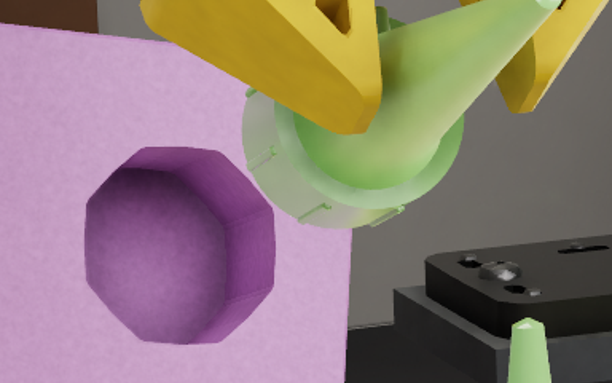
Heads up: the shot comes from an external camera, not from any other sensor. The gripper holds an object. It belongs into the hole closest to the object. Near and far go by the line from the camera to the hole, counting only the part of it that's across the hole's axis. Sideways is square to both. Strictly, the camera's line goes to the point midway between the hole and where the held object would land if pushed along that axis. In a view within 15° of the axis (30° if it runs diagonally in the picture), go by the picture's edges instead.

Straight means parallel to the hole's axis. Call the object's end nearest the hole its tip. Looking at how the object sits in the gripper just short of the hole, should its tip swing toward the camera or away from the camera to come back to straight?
Its tip should swing 2° toward the camera.

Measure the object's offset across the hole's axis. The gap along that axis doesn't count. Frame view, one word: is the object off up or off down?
up

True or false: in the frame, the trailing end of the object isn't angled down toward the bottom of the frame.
True

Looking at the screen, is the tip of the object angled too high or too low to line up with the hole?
Too low
